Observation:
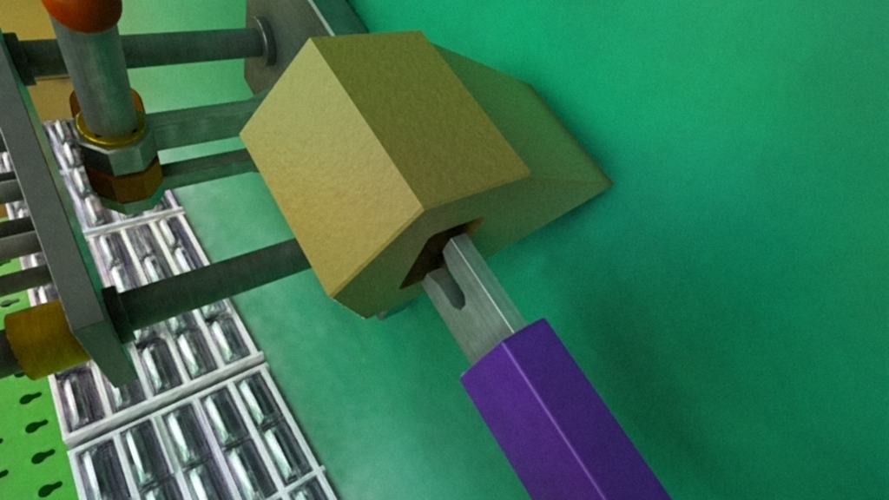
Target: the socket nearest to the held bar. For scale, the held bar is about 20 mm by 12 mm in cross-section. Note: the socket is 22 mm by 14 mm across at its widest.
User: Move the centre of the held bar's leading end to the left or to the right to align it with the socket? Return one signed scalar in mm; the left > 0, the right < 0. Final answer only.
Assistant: -0.2
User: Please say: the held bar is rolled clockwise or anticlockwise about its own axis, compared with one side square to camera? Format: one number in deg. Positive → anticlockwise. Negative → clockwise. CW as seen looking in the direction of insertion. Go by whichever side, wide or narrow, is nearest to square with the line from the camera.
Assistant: -35
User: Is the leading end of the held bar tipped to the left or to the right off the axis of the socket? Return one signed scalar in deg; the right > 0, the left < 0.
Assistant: 0
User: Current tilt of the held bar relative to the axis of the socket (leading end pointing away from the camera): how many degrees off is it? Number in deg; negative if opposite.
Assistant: 1
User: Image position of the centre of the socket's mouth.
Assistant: x=439, y=254
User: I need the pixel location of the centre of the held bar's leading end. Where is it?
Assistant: x=441, y=259
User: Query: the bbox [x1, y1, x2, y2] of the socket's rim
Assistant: [397, 214, 487, 291]
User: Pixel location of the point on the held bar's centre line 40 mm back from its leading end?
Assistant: x=558, y=438
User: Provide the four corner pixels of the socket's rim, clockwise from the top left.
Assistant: x=430, y=235, x=487, y=214, x=447, y=269, x=397, y=291
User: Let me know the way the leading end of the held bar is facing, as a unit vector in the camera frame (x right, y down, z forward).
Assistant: [-0.52, -0.79, 0.31]
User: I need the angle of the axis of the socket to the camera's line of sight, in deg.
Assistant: 73 degrees
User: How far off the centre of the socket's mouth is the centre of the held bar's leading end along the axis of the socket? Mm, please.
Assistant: 1.1 mm
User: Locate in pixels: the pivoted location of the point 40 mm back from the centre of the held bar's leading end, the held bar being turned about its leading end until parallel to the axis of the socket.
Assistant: x=558, y=438
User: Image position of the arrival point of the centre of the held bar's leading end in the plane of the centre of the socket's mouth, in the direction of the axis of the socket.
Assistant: x=439, y=255
